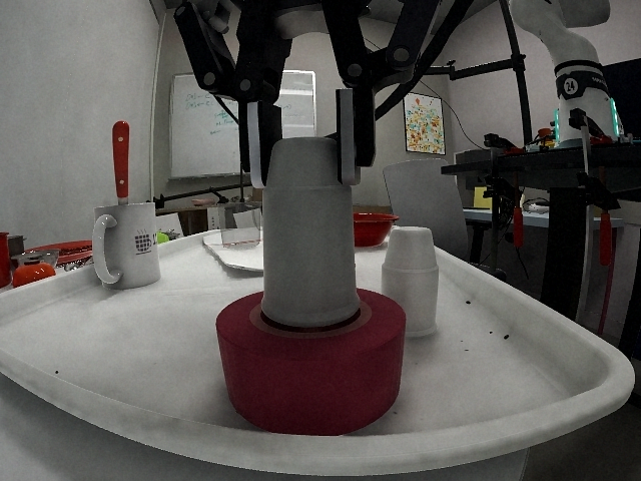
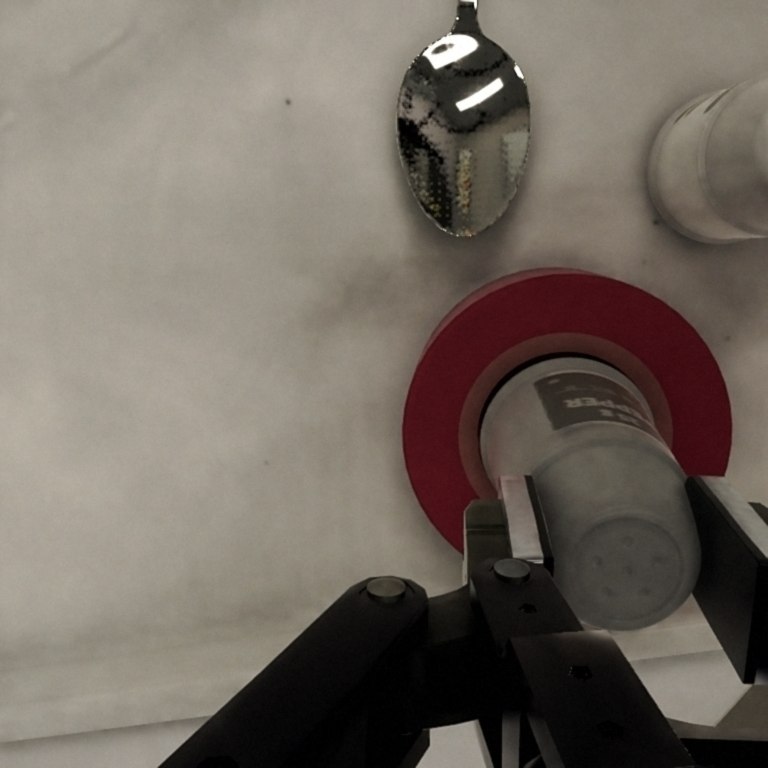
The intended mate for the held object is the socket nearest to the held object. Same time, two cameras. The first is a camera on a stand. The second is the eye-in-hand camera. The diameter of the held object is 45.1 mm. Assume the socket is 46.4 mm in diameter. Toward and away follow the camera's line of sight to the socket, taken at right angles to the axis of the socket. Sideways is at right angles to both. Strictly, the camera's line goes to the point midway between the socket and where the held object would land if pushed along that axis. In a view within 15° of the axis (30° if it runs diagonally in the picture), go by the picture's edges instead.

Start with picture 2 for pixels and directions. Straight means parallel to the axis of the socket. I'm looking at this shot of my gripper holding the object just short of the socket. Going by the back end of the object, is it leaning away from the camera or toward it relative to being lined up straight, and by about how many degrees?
Away from the camera, 4°

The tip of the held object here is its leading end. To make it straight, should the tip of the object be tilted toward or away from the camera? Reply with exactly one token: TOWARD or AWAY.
AWAY
